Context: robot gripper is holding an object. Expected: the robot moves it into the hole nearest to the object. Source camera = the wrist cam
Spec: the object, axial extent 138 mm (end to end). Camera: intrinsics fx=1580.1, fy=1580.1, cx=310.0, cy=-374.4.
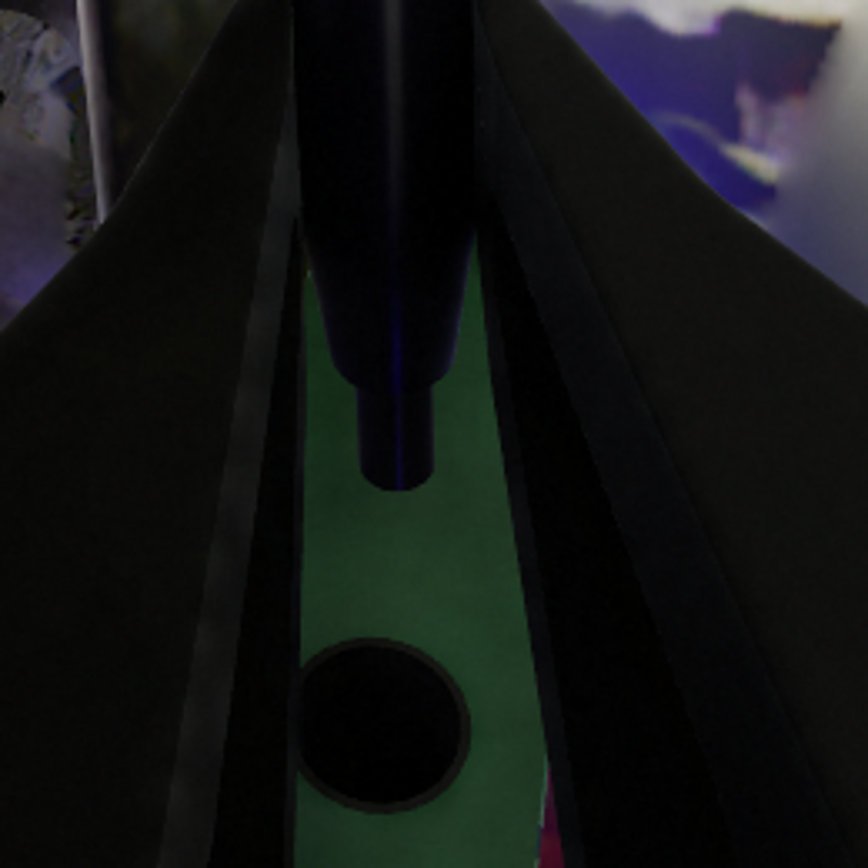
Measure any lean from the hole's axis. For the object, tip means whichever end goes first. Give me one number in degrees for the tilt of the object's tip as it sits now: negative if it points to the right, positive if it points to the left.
-4.8°

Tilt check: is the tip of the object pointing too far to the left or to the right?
right

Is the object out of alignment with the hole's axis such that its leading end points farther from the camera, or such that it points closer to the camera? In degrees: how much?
2.4° closer

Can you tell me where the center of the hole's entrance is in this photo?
[376, 720]

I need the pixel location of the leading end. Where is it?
[396, 461]

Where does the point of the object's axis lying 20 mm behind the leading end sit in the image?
[388, 229]

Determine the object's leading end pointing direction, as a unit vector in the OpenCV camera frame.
[0.05, 0.96, 0.28]

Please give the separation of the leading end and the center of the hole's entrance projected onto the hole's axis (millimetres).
27

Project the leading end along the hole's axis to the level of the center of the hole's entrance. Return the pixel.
[379, 723]
